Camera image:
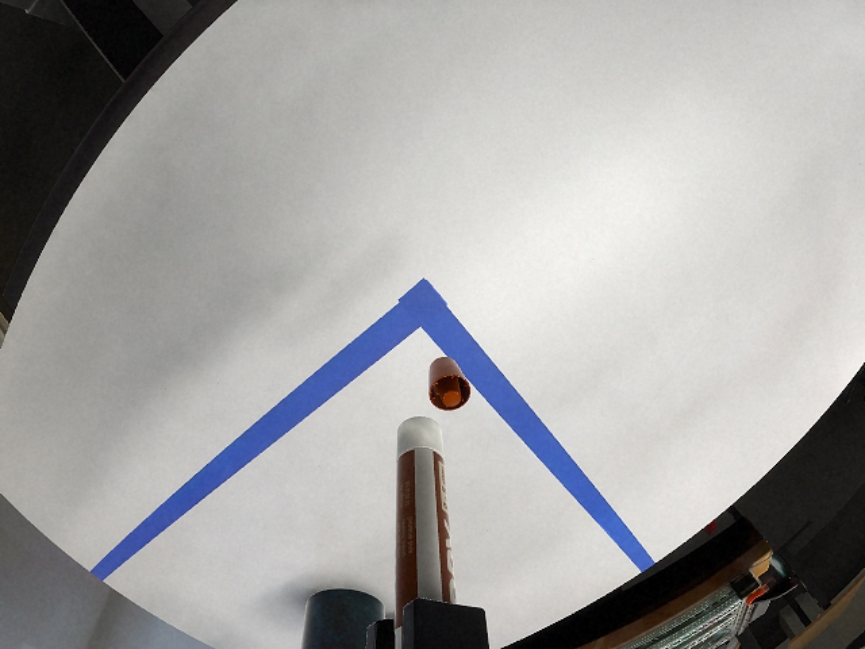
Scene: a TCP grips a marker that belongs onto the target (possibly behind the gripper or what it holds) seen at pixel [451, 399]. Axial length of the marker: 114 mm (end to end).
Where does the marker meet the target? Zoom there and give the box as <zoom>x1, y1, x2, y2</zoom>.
<zoom>330, 360, 470, 500</zoom>
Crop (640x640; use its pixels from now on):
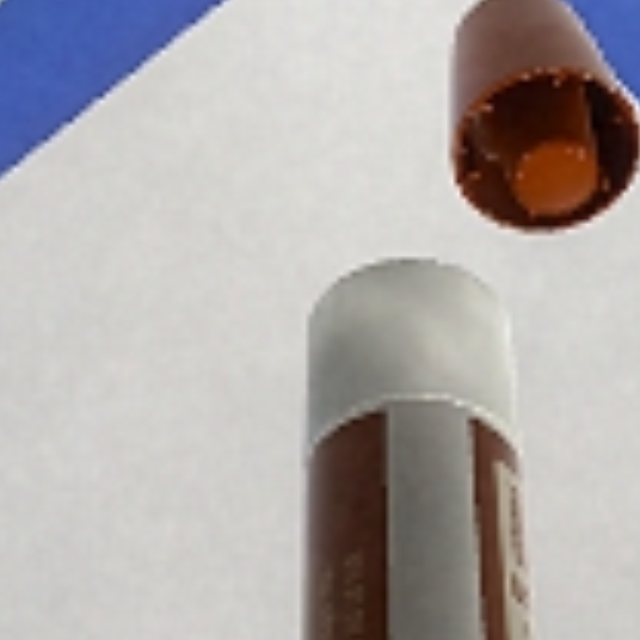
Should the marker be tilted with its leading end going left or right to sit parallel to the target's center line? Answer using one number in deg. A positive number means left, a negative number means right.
5
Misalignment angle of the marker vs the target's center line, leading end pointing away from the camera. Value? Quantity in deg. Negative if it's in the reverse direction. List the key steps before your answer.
Leading end at [408, 330]
30 mm back along its center line: [417, 601]
If it were straight, that would be at [440, 563]
The difference has a component of 37.2 px away from the camera
At about 9.38 px/mm, that's 37.2 / 9.38 = 4.0 mm
Its tail end leans asin(4.0 / 30) = 8° that way, so its leading end points towards the camera
Answer: -8
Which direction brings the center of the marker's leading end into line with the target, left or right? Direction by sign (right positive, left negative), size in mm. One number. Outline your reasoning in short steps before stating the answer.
Leading end at [408, 330], target at [555, 180]
Gap along the axis ≈ 19.9 mm
Pushed straight on, it lands at [392, 209]
Its miss has a component of 165.4 px left
Scale that way ≈ 10.37 px/mm
Offset = 165.4 / 10.37 = 15.9 mm
Answer: 15.9
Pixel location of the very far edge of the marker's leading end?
[426, 398]
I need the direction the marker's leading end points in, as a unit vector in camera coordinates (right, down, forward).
[-0.04, -0.50, 0.87]
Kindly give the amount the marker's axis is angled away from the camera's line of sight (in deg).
45
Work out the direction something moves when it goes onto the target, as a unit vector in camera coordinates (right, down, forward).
[-0.10, -0.36, 0.93]
